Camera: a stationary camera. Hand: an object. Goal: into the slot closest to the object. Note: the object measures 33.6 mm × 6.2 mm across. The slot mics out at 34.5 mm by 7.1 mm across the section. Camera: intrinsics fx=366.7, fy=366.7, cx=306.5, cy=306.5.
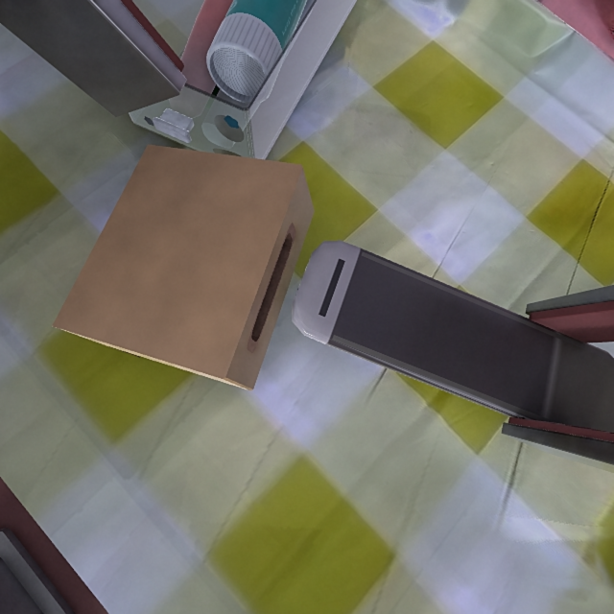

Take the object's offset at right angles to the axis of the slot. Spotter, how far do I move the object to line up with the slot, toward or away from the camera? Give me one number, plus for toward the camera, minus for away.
+9.6 mm
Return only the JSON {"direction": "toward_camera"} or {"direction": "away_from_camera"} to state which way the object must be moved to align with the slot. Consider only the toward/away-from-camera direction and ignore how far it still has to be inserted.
{"direction": "toward_camera"}
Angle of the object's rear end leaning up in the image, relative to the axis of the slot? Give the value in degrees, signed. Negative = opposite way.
-9.5
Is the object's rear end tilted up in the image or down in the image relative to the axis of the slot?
down
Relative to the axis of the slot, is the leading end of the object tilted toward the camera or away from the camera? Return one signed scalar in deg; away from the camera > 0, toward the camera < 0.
-18.8
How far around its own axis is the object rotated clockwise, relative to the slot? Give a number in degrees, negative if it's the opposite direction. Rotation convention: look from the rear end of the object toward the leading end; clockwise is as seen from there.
-0.5
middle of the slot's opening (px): (273, 285)
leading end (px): (302, 278)
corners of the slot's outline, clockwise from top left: (288, 229), (293, 241), (257, 343), (249, 337)
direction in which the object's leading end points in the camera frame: [-0.93, -0.37, -0.08]
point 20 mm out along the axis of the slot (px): (338, 300)
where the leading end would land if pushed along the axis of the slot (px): (286, 274)
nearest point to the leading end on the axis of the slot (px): (290, 289)
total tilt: 21.0°
